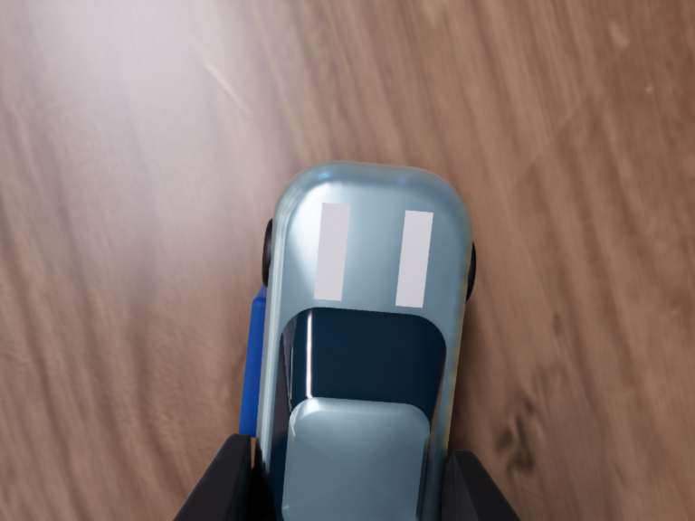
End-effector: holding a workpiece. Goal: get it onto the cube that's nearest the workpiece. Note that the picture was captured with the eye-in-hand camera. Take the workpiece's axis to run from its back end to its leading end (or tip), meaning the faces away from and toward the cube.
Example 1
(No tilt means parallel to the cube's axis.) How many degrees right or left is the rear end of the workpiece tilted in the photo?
3° left.
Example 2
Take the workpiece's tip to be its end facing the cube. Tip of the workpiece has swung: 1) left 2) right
2
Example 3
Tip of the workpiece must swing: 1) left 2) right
1
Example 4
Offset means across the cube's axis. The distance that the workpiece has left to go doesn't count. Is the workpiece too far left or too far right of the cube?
right
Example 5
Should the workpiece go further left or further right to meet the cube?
left
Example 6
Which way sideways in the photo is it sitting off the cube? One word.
right
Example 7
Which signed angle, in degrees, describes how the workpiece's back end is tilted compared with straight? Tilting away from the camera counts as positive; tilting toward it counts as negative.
+2°
